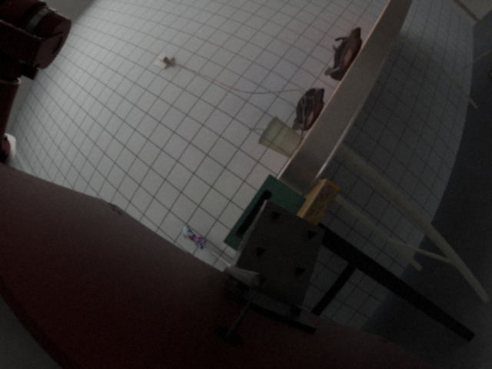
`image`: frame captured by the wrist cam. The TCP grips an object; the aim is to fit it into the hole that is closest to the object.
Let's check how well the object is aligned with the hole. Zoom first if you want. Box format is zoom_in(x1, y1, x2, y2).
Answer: zoom_in(200, 170, 310, 280)
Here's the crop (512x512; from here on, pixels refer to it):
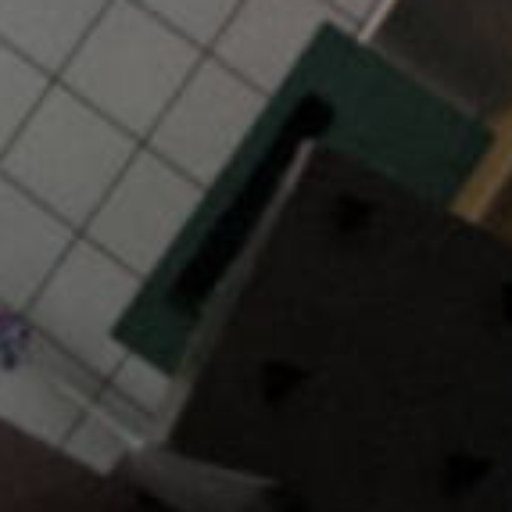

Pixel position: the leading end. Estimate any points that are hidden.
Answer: (259, 260)

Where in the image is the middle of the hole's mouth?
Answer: (250, 207)

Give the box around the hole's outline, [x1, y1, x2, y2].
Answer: [160, 88, 341, 323]

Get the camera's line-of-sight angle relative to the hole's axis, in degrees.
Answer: 6

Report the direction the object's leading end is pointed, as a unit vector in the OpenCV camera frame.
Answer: [0.15, -0.14, 0.98]

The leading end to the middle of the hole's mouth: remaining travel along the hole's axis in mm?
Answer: Unclear when looking along the axis: roughly 31 to 64 mm. A side view would help.

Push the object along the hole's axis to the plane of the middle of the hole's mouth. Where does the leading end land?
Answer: (263, 244)

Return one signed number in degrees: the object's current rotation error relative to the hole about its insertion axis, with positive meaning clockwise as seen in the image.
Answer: -6

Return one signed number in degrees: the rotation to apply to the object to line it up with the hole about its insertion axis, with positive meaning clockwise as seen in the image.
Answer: 6

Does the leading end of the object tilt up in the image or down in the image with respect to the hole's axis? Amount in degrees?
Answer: Hard to tell from this view: probably between 35 degrees up and 2 degrees up. A closer look or another angle would help.

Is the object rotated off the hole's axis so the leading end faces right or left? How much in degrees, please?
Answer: Unclear from this view: somewhere between 20 degrees left and 12 degrees right. A closer look or another angle would help.

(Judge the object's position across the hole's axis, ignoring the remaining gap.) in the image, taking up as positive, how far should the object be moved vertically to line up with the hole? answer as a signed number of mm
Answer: +11.5 mm

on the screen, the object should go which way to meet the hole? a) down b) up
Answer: b
